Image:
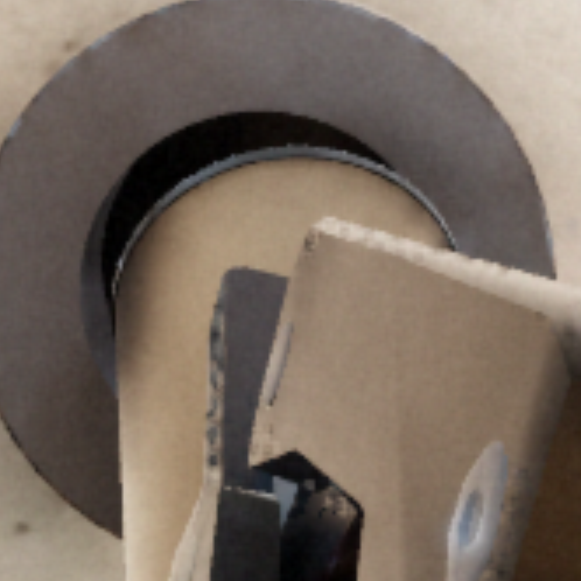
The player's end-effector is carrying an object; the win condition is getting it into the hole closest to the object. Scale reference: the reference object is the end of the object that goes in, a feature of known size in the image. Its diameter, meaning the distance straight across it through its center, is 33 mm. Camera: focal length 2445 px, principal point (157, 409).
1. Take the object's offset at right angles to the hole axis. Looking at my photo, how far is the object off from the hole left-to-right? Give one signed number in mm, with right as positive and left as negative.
+3 mm
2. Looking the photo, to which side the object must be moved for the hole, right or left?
Left
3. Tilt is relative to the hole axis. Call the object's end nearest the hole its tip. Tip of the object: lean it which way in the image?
Right
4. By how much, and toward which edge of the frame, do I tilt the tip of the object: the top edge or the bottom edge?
21° toward the bottom edge
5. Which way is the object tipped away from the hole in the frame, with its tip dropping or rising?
rising
